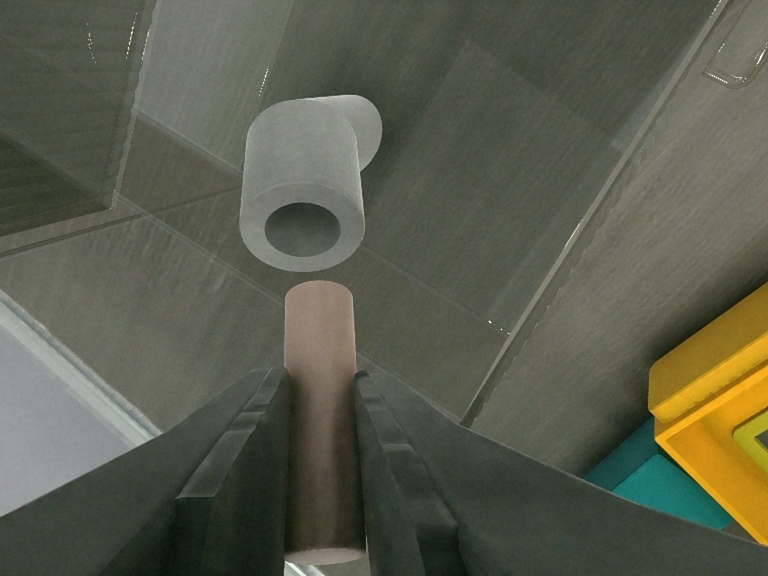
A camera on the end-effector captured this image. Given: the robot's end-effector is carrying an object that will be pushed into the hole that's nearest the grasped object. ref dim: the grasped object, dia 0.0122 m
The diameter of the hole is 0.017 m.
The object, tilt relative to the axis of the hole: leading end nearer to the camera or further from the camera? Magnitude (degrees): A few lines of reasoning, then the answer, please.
If it were straight, the object would be seen about 50° from end-on
It's seen about 57° from end-on
Its rear end leans 57 - 50 = 7° further from the camera, so its leading end points nearer to the camera
Final answer: nearer, 7 deg

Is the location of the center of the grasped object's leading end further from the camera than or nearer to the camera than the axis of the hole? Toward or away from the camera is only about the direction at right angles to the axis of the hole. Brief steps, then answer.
Leading end at (319, 299), hole at (302, 230)
Gap along the axis ≈ 28.6 mm
Pushed straight in, it lands at (316, 195)
Its miss has a component of 35.4 px nearer to the camera
Scale that way ≈ 3.4 px/mm
Offset = 35.4 / 3.4 = 10.4 mm
Final answer: nearer

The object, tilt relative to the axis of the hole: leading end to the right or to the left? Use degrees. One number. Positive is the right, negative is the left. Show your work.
Leading end at (319, 299)
30 mm back along its center line: (322, 460)
If it were straight, that would be at (323, 452)
The difference has a component of 1.2 px to the left
At about 6.55 px/mm, that's 1.2 / 6.55 = 0.2 mm
Its rear end leans asin(0.2 / 30) = 0° that way
Final answer: 0
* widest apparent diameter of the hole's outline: 76 px
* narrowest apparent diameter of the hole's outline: 54 px
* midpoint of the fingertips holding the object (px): (320, 360)
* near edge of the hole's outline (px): (302, 202)
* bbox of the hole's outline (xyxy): [264, 202, 340, 256]
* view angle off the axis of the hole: 44 deg
